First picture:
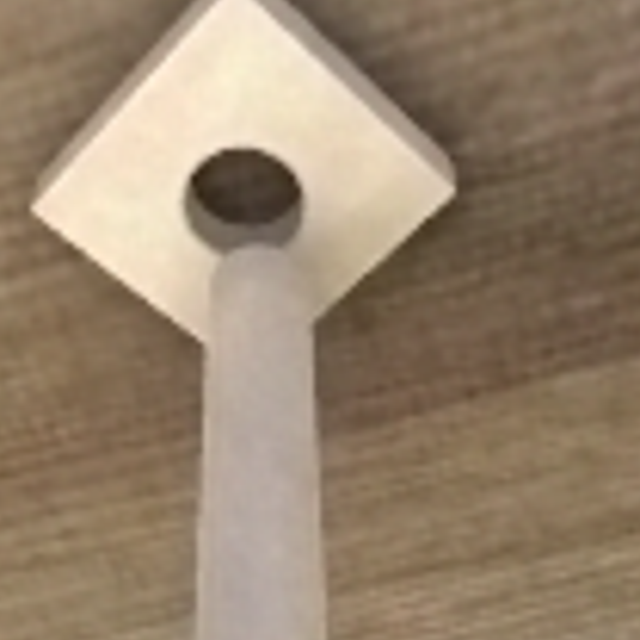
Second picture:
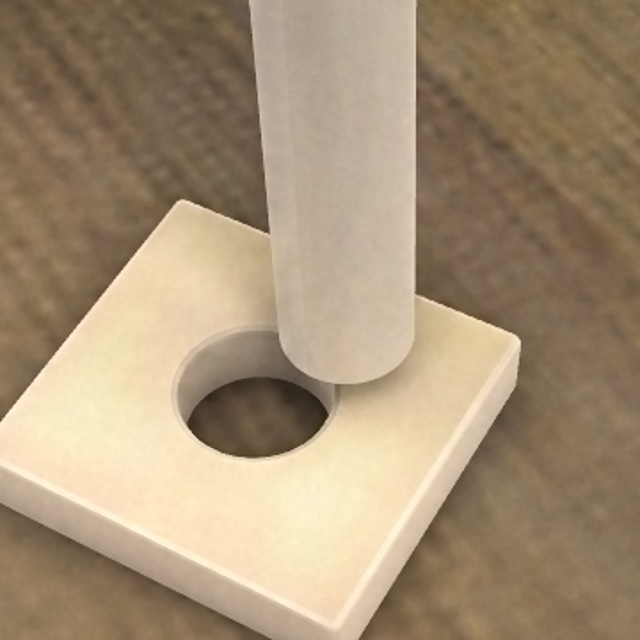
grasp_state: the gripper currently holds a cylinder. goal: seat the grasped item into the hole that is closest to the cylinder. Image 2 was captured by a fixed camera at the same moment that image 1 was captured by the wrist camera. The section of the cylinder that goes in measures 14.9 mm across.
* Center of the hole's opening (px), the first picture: (244, 205)
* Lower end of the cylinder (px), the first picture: (259, 288)
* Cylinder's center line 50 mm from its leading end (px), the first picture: (257, 514)
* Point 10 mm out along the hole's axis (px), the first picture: (241, 242)
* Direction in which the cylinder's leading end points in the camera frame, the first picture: [-0.03, -0.72, 0.69]
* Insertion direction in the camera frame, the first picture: [-0.01, -0.73, 0.69]
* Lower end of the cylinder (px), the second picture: (346, 332)
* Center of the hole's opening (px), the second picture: (255, 391)
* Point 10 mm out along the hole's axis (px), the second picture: (251, 335)
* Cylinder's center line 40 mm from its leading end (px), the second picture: (341, 55)
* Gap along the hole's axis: 4 mm
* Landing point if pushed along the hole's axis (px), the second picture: (346, 356)
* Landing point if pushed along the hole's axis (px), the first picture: (260, 271)
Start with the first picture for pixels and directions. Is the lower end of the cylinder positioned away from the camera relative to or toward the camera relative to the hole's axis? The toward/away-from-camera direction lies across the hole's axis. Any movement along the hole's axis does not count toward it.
Away
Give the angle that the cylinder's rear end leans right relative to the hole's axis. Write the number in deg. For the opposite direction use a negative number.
1
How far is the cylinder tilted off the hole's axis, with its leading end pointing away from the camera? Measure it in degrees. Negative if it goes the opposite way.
0
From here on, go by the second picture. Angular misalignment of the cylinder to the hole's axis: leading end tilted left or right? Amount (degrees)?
0 degrees
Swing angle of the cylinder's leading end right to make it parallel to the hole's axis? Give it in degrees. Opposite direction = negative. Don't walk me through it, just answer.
0
